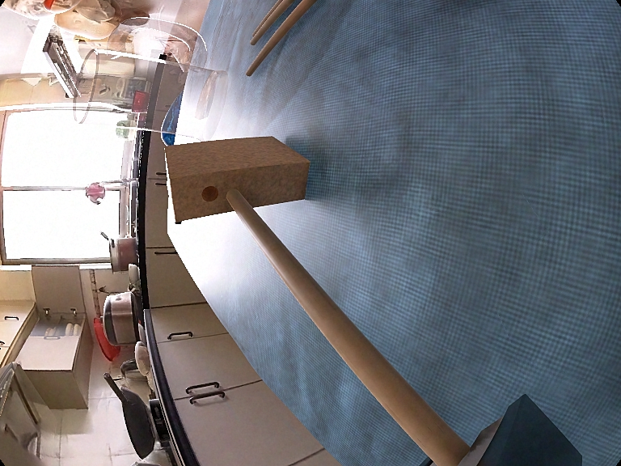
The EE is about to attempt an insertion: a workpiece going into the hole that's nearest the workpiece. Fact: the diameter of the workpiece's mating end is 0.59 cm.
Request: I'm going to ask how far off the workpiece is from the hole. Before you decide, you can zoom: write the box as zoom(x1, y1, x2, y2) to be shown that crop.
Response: zoom(190, 150, 290, 250)
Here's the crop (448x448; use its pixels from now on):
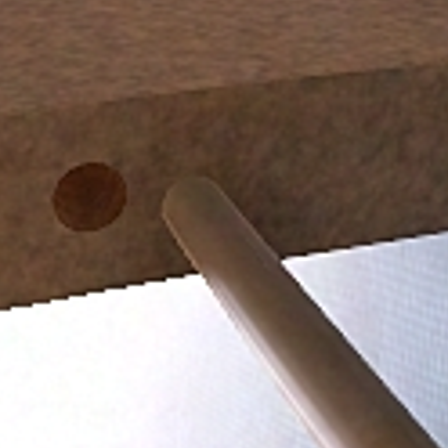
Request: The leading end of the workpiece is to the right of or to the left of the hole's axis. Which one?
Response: Right
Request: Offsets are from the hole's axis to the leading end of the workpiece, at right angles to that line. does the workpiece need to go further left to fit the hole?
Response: yes
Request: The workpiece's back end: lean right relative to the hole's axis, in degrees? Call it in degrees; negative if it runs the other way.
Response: 2
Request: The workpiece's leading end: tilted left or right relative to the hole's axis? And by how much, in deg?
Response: Left, 2°
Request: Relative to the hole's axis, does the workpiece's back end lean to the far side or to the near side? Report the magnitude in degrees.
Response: Far side, 2°
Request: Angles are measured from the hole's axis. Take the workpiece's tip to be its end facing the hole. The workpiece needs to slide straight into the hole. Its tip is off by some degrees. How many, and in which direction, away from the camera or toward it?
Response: 2 degrees, toward the camera.
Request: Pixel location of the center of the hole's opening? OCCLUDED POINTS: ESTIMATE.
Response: [89, 197]
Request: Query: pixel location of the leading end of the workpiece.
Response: [189, 201]
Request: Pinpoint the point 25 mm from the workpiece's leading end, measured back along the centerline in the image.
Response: [316, 370]
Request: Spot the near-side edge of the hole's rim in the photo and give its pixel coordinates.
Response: [72, 167]
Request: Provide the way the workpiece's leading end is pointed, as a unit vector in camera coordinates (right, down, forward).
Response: [-0.55, -0.55, 0.63]
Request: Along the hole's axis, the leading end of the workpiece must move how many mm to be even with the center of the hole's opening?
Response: 6.6 mm
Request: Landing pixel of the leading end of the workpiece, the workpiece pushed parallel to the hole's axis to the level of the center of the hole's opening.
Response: [168, 167]
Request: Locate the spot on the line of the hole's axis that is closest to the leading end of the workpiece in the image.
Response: [106, 233]
